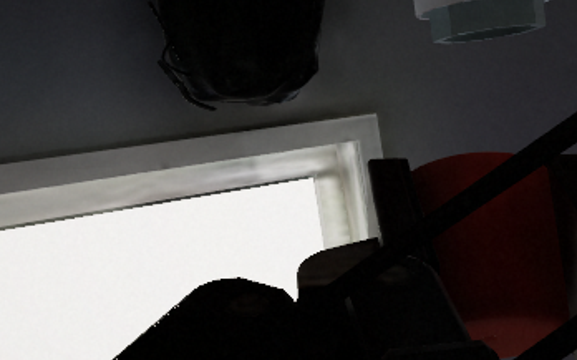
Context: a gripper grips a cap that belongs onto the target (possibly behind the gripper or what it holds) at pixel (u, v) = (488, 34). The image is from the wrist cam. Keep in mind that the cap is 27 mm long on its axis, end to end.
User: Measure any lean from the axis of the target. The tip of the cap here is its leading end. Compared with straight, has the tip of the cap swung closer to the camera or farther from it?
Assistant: farther
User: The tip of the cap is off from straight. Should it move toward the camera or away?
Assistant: toward
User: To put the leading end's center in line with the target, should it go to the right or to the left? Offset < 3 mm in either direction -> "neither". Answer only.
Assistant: Right
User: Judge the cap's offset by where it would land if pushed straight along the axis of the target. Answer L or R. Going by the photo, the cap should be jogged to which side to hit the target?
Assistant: R
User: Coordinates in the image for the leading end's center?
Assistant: [471, 187]
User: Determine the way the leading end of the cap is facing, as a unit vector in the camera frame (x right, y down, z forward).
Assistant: [-0.04, -0.89, 0.45]
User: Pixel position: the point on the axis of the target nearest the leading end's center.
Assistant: [507, 183]
